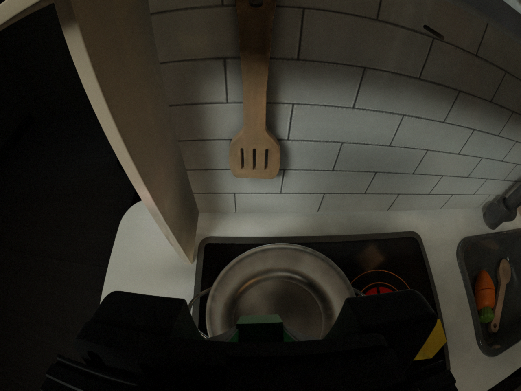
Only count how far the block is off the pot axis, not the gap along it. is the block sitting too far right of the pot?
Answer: no
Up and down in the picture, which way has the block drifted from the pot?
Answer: Down
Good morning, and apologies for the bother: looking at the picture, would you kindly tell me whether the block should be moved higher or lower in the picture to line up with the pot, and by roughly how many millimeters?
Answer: Higher, by 22 mm
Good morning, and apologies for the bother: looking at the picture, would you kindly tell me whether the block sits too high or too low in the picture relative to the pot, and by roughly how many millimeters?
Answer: Too low, by 22 mm
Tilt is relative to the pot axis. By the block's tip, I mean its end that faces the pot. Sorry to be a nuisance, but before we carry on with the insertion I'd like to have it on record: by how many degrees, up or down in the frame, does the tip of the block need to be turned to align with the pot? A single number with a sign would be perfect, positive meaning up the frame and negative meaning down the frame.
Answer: -16.8°
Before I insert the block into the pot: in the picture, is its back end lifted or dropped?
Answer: Dropped
